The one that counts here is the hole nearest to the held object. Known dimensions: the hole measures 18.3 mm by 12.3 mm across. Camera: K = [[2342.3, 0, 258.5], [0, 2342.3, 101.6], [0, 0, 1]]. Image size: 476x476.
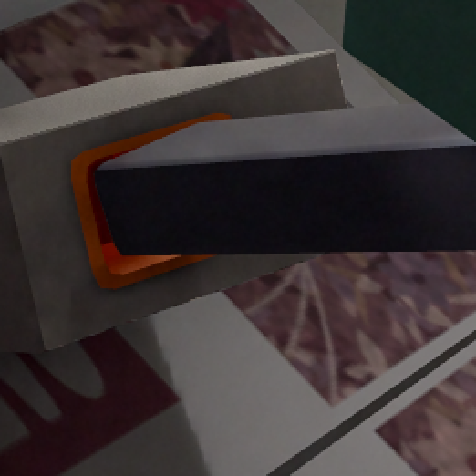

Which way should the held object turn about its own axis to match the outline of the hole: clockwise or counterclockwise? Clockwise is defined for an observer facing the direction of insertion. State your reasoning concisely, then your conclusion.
Across its leading end, its midline runs from (146, 142) to (174, 233)
Matched to the hole, that would run from (150, 141) to (171, 234)
So it's rolled about 5° counterclockwise
Final answer: clockwise
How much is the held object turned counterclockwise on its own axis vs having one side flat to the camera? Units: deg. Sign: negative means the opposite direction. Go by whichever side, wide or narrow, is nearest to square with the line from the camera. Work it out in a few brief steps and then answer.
Across its leading end, its midline runs from (146, 142) to (174, 233)
Square to the camera, that would run from (158, 140) to (163, 236)
So it's rolled about 17° counterclockwise
Final answer: 17
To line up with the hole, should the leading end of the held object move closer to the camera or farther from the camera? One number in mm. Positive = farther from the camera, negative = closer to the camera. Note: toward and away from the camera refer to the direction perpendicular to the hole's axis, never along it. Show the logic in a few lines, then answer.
Leading end at (160, 188), hole at (166, 199)
Gap along the axis ≈ 3.1 mm
Pushed straight in, it lands at (144, 189)
Its miss has a component of 21.8 px closer to the camera
Scale that way ≈ 7.9 px/mm
Offset = 21.8 / 7.9 = 2.8 mm
Final answer: 2.8
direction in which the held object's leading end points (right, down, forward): [-0.60, 0.06, 0.80]
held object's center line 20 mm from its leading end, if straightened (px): (276, 182)
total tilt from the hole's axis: 1 deg
